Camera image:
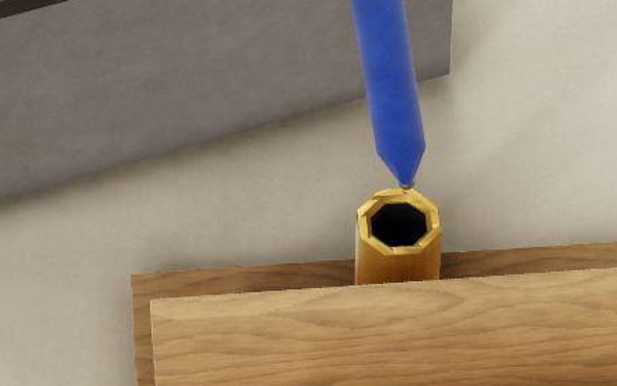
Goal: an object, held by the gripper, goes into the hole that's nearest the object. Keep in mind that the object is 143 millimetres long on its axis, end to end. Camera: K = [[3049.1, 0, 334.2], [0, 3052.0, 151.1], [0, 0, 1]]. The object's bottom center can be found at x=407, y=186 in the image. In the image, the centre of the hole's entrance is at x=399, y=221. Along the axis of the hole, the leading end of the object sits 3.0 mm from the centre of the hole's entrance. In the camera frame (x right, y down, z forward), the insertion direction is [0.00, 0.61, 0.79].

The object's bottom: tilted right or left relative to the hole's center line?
right
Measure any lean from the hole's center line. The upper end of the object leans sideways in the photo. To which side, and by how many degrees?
Left, 7°
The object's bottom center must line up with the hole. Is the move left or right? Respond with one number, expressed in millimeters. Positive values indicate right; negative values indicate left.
-1.5
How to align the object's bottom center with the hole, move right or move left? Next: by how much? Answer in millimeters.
1.5 mm left
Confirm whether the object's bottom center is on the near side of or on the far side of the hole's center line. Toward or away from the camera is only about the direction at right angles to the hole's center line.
far side
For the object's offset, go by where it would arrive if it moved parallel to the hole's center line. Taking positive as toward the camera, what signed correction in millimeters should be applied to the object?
+6.7 mm
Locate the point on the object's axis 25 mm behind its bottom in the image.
x=395, y=111
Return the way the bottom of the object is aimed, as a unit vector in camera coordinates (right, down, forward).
[0.12, 0.61, 0.78]
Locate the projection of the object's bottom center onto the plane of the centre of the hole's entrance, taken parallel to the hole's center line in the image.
x=407, y=195
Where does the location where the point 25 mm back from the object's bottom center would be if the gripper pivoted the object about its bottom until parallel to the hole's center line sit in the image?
x=410, y=111
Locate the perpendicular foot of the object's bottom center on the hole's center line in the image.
x=399, y=212
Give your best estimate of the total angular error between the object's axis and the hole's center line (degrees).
7
